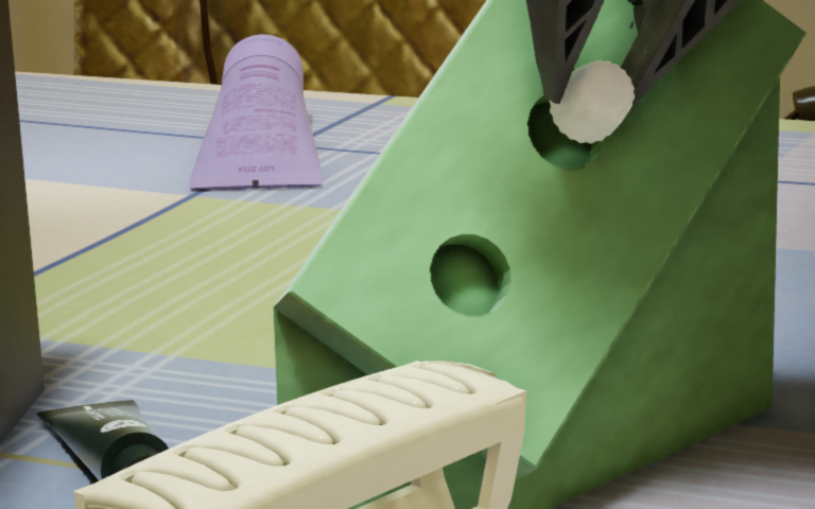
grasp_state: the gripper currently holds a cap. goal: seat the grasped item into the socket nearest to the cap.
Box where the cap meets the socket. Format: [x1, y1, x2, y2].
[480, 40, 650, 210]
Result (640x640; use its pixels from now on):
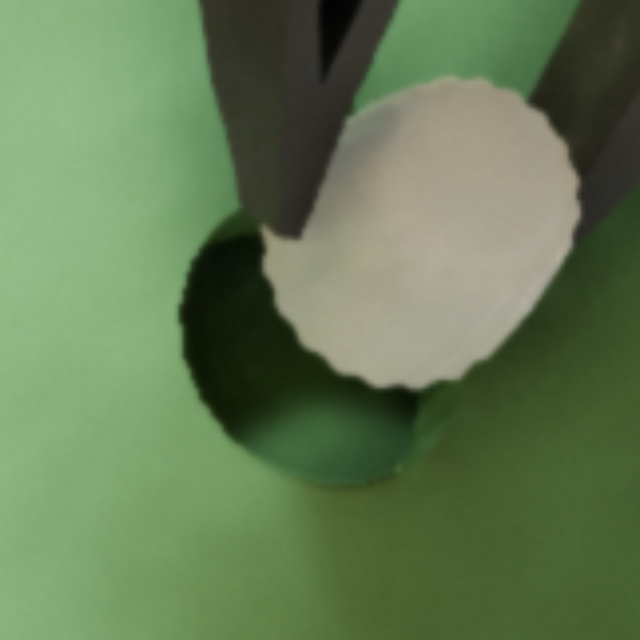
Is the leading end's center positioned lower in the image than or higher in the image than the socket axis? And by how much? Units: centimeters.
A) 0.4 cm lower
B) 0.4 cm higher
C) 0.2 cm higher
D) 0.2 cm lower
C
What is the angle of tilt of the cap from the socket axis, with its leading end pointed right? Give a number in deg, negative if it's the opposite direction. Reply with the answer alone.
0
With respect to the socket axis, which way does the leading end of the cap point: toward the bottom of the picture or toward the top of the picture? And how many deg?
1 degree up
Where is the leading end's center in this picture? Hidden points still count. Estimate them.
(391, 255)
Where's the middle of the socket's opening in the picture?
(325, 335)
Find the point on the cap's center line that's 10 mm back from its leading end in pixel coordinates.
(455, 201)
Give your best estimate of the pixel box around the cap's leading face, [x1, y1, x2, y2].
[260, 122, 521, 389]
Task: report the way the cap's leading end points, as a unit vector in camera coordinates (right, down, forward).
[-0.28, 0.23, 0.93]
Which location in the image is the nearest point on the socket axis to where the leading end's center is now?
(384, 283)
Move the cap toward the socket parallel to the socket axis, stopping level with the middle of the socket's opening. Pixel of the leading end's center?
(333, 307)
